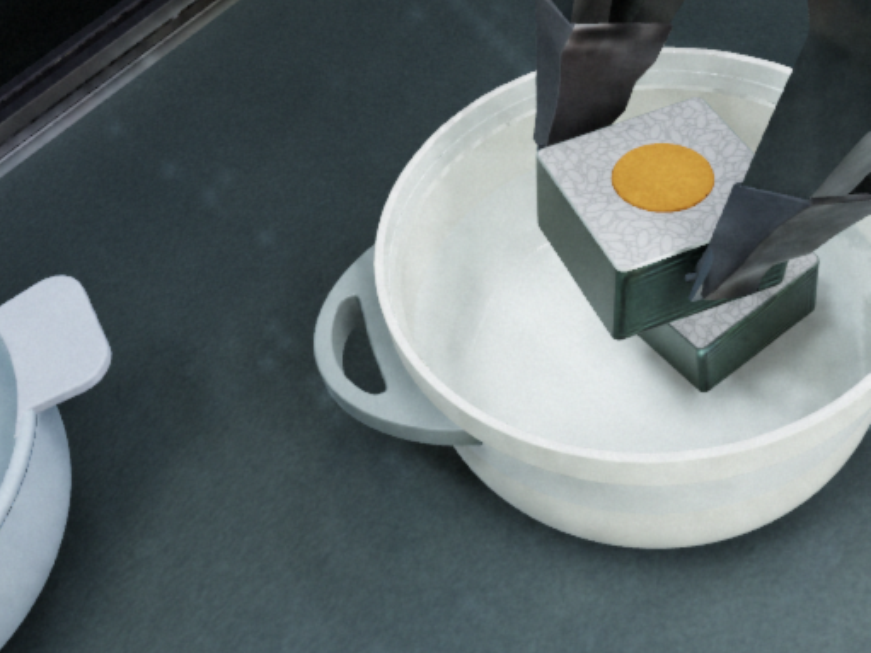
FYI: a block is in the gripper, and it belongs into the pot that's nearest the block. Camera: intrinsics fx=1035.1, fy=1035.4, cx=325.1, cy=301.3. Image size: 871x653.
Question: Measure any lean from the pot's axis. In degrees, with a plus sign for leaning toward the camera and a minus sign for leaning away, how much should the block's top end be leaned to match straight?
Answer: +3.1°
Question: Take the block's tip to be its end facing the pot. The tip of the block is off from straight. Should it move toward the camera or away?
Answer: away
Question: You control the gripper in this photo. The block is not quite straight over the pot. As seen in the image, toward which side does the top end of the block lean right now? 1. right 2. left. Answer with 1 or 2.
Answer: 1
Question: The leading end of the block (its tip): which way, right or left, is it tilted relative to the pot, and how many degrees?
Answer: Left, 4.9°
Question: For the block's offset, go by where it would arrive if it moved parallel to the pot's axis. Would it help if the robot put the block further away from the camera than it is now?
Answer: Yes
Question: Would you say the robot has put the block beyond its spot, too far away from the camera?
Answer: No
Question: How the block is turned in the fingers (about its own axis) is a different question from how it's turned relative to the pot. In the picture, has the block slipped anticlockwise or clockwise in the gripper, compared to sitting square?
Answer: clockwise
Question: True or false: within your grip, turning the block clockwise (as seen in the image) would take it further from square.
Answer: True
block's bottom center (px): x=654, y=253
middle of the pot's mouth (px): x=635, y=224
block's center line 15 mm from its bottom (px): x=660, y=201
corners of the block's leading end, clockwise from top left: x=534, y=224, x=689, y=171, x=786, y=286, x=615, y=346
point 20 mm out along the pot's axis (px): x=633, y=158
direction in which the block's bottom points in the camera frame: [0.16, 0.65, 0.75]
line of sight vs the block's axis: 43.0 deg
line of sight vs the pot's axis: 41.2 deg
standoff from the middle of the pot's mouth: 3.3 mm
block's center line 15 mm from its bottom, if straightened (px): x=653, y=204
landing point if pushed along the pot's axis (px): x=654, y=263
